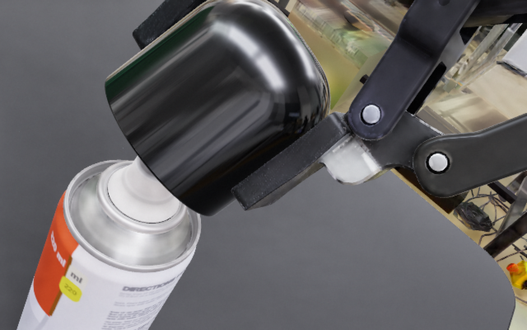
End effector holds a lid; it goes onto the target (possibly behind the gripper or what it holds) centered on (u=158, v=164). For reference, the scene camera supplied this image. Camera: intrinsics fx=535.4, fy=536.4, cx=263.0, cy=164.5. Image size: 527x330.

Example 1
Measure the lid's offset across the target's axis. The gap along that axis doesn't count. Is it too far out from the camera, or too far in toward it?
Too far in toward the camera, 7.4 mm.
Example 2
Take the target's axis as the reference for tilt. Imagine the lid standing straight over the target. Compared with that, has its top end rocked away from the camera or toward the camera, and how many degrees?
Away from the camera, 21.6 degrees.
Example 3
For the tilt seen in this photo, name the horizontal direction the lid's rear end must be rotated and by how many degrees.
Left, 26.8°
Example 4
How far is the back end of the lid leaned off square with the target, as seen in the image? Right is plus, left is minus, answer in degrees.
26.8°
